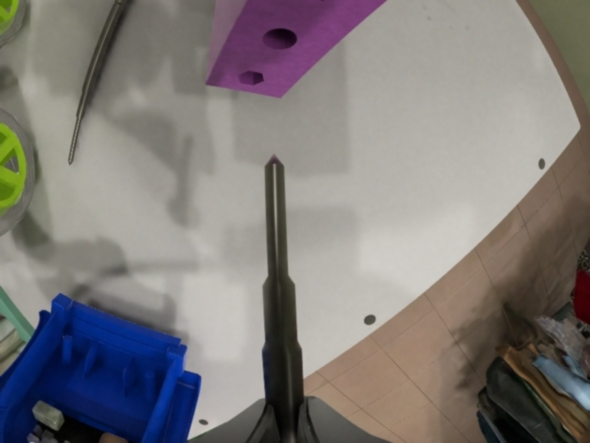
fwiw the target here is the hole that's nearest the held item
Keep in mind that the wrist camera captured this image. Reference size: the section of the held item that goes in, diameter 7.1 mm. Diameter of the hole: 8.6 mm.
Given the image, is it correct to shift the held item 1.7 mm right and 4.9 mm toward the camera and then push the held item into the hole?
Yes. It's already straight, so go ahead.
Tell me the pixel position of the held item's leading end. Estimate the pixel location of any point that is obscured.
(273, 153)
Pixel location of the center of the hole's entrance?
(279, 39)
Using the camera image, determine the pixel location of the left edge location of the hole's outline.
(262, 39)
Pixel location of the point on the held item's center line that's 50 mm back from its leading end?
(283, 373)
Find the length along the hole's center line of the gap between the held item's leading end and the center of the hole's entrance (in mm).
29.5 mm
